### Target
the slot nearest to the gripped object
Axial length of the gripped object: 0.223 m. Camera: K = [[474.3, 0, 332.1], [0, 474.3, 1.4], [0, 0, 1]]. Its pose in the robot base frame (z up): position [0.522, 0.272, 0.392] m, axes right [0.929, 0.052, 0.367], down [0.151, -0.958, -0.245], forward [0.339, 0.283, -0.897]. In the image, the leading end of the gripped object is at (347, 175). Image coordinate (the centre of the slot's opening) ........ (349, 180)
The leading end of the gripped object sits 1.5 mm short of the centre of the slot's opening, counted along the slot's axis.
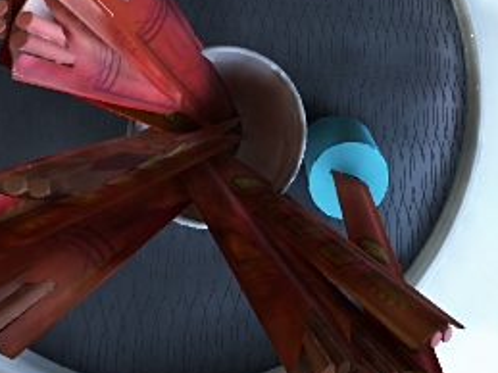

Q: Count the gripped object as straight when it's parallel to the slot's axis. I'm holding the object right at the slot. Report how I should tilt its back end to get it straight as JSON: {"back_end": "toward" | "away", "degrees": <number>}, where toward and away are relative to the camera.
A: {"back_end": "away", "degrees": 4.7}
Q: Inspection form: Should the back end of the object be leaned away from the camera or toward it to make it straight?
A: The back end should be leaned 4.7° away from the camera.
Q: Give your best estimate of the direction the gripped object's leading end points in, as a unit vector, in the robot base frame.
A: [0.25, 0.29, -0.92]
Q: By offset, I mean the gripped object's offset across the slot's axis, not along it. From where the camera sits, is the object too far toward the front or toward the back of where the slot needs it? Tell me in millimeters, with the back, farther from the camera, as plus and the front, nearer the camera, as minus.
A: -5 mm
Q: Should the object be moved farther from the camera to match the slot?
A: Yes
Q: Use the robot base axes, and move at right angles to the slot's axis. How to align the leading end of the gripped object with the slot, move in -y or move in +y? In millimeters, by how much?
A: 4 mm -y
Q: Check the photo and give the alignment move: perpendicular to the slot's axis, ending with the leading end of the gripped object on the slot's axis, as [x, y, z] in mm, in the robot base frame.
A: [1.9, -4.1, -1.2]
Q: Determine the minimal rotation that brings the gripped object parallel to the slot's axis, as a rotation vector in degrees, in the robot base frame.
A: [4, 2, 2]
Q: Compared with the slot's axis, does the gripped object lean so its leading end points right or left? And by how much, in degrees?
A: 0.3 degrees right
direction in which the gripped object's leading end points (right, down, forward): [-0.09, -0.02, 1.00]
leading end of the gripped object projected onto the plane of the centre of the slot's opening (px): (347, 174)
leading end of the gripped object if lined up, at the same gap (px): (349, 181)
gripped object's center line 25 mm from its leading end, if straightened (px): (353, 193)
